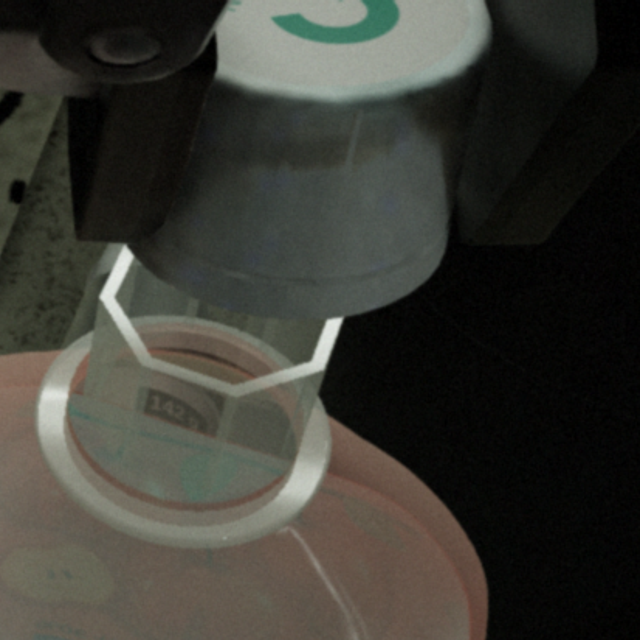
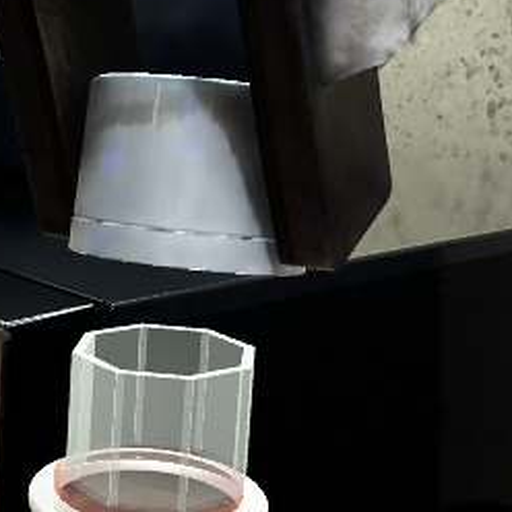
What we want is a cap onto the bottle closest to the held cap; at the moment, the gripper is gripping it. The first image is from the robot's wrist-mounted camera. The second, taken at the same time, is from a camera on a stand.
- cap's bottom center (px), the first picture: [278, 220]
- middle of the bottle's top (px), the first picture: [225, 300]
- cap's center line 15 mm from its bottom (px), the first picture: [301, 85]
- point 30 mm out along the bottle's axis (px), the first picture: [283, 72]
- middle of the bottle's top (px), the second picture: [166, 350]
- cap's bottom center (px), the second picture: [186, 261]
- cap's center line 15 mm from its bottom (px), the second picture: [198, 147]
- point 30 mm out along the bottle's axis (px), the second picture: [179, 127]
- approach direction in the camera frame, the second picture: [-0.06, 0.99, 0.13]
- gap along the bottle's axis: 12.7 mm
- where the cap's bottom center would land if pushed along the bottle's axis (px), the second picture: [180, 356]
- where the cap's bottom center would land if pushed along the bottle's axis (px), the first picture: [253, 309]
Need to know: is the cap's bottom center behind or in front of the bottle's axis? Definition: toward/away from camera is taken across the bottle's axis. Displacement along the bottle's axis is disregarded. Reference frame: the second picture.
in front
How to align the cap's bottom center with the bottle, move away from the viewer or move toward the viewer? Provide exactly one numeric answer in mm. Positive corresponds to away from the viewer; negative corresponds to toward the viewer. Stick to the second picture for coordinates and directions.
2.3
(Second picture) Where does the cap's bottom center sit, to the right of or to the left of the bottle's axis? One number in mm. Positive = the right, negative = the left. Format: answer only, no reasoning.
1.9
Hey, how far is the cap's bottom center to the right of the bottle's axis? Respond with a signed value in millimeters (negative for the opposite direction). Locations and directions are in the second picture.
1.9
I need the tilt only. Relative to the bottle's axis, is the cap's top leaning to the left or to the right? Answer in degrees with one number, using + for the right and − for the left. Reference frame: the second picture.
2
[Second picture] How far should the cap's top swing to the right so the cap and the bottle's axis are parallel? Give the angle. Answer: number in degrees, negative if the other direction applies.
-2
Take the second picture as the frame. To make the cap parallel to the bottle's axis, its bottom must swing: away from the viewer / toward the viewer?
away
